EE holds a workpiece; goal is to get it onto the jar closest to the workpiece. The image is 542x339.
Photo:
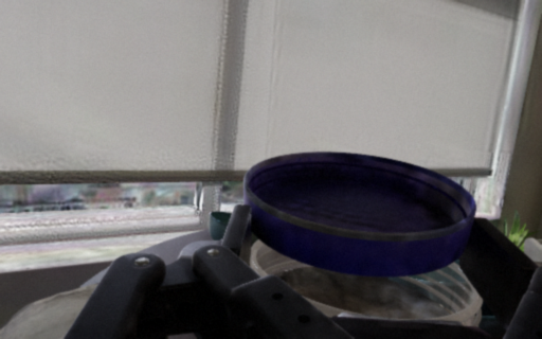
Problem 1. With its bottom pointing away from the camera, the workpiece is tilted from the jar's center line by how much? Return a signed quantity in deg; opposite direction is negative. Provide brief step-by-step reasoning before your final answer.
If it were straight, the workpiece would be seen about 75° from end-on
It's seen about 66° from end-on
Its tail end leans 75 - 66 = 9° closer to the camera, so its bottom points farther from the camera
=> 9
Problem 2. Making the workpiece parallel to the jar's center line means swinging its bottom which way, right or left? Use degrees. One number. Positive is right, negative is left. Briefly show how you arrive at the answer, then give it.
Bottom at (350, 218)
10 mm back along its center line: (352, 196)
If it were straight, that would be at (353, 195)
The difference has a component of 0.4 px left
At about 2.42 px/mm, that's 0.4 / 2.42 = 0.2 mm
Its tail end leans asin(0.2 / 10) = 1° that way, so its bottom points right
=> -1
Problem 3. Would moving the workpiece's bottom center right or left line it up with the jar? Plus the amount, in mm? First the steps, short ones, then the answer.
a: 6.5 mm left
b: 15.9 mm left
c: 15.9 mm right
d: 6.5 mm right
Bottom at (350, 218), jar at (360, 261)
Gap along the axis ≈ 14.4 mm
Pushed straight on, it lands at (345, 250)
Its miss has a component of 15.9 px left
Scale that way ≈ 2.44 px/mm
Offset = 15.9 / 2.44 = 6.5 mm
=> d
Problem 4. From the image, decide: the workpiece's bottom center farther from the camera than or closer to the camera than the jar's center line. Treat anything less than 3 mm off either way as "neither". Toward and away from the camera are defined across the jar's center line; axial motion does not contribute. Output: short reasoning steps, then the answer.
Bottom at (350, 218), jar at (360, 261)
Gap along the axis ≈ 14.4 mm
Pushed straight on, it lands at (345, 250)
Its miss has a component of 8.2 px farther from the camera
Scale that way ≈ 0.83 px/mm
Offset = 8.2 / 0.83 = 9.9 mm
=> Farther
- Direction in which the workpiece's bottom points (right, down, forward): [-0.05, 0.95, 0.31]
